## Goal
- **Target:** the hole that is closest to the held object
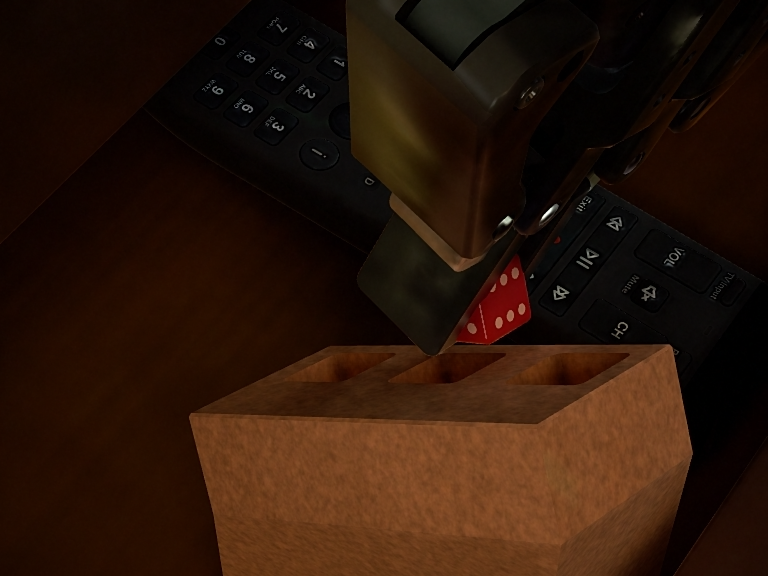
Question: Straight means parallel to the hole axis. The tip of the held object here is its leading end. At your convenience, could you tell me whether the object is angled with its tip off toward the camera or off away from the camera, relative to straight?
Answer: Away
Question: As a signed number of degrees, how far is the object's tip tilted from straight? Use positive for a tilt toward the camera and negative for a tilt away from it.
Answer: -5°
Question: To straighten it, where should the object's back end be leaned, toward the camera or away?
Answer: It should be leaned away from the camera.
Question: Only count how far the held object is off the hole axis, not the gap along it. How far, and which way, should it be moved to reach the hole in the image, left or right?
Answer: 8.1 mm left
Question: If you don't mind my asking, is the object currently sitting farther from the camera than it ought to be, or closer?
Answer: closer
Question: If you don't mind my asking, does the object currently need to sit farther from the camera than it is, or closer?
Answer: farther
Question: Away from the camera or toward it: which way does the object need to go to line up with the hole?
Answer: away
